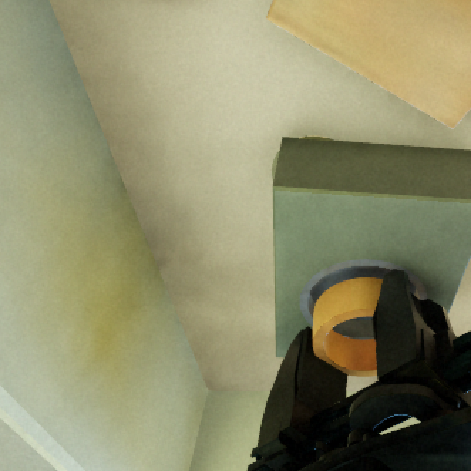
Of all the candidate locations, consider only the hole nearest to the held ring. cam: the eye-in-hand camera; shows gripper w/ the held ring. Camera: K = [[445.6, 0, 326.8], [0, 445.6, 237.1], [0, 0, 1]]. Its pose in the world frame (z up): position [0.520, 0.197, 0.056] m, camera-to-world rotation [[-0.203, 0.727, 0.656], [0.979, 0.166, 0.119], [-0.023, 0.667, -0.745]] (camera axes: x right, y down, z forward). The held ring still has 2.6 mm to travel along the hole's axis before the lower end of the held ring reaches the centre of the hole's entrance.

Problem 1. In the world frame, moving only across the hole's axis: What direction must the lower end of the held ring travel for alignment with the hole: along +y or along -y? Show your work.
Move right ≈ -0.3 mm, along [-0.29, 0.96, 0.00]
Move farther from the camera ≈ -2.6 mm, along [0.96, 0.29, 0.00]
y: -0.3 × 0.96 + -2.6 × 0.29 = -1.0 mm
Answer: -y
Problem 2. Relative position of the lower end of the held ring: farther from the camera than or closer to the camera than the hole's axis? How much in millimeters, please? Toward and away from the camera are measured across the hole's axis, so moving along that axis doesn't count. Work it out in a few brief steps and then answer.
Leading end at (364, 313), hole at (363, 304)
Gap along the axis ≈ 2.6 mm
Pushed straight in, it lands at (364, 308)
Its miss has a component of 4.1 px farther from the camera
Scale that way ≈ 1.59 px/mm
Offset = 4.1 / 1.59 = 2.6 mm
Answer: farther, 2.6 mm
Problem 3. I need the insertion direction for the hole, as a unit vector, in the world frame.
[0.00, 0.00, -1.00]
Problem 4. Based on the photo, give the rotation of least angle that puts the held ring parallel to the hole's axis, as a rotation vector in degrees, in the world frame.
[0, 3, 0]
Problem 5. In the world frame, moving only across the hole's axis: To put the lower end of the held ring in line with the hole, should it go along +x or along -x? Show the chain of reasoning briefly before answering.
Move right ≈ -0.3 mm, along [-0.29, 0.96, 0.00]
Move farther from the camera ≈ -2.6 mm, along [0.96, 0.29, 0.00]
x: -0.3 × -0.29 + -2.6 × 0.96 = -2.4 mm
Answer: -x
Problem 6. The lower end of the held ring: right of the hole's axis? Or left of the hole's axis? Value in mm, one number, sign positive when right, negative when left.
0.3
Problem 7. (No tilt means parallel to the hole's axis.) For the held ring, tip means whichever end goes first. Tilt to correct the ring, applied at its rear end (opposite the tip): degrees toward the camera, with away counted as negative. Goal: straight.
-3°
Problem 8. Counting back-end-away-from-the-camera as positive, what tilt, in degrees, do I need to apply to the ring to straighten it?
3 degrees
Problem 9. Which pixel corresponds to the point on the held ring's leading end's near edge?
(362, 277)
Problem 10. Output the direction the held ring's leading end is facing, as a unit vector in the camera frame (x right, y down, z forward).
[0.01, -0.63, 0.78]
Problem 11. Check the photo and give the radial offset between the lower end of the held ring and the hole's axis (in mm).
2.6 mm
